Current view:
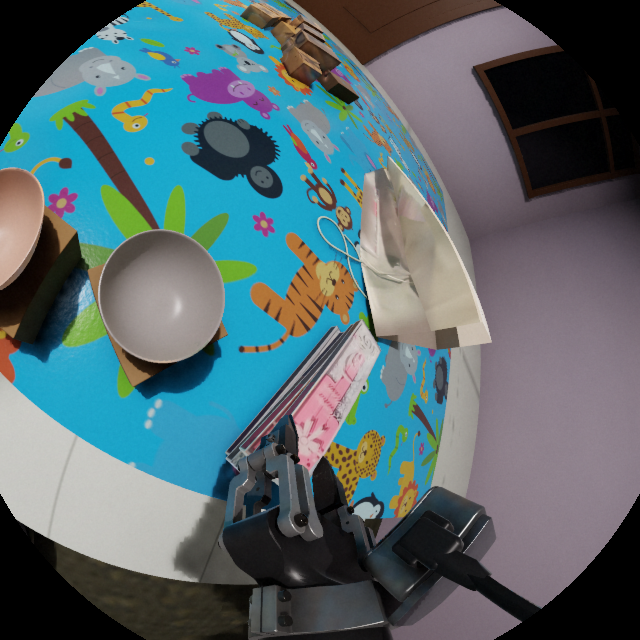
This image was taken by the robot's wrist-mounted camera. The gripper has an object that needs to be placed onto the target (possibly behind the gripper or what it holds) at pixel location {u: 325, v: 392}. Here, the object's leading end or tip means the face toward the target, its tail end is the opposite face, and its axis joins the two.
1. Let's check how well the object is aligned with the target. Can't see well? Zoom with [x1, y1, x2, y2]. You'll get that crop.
[100, 290, 410, 600]
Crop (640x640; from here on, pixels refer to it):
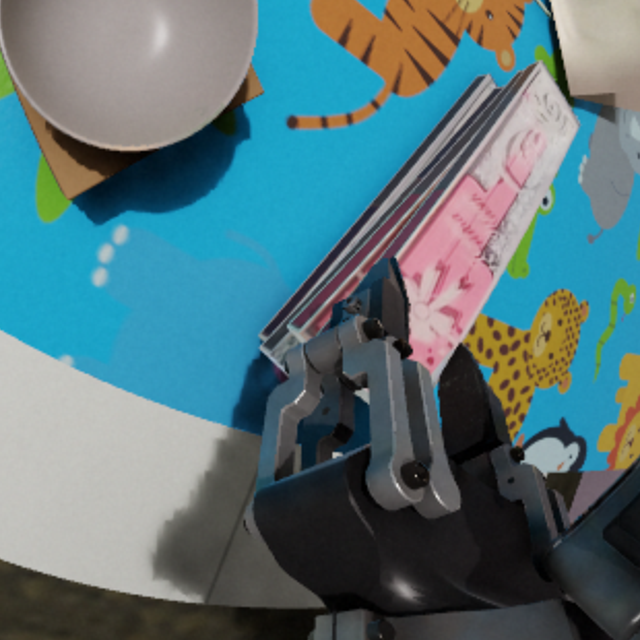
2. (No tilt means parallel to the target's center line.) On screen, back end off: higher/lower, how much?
Higher, 10°
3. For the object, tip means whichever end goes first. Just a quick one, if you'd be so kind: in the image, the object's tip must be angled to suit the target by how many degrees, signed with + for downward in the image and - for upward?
-10°
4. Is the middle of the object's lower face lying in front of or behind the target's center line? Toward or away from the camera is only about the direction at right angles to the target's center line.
in front
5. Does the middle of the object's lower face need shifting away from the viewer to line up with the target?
yes
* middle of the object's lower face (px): [473, 210]
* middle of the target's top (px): [464, 211]
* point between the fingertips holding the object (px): [418, 303]
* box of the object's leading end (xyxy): [305, 65, 565, 423]
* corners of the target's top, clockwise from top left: [533, 66], [563, 130], [366, 401], [298, 333]
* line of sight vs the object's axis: 48 degrees
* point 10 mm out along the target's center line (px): [479, 212]
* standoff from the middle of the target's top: 15.1 mm
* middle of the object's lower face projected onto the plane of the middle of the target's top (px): [451, 209]
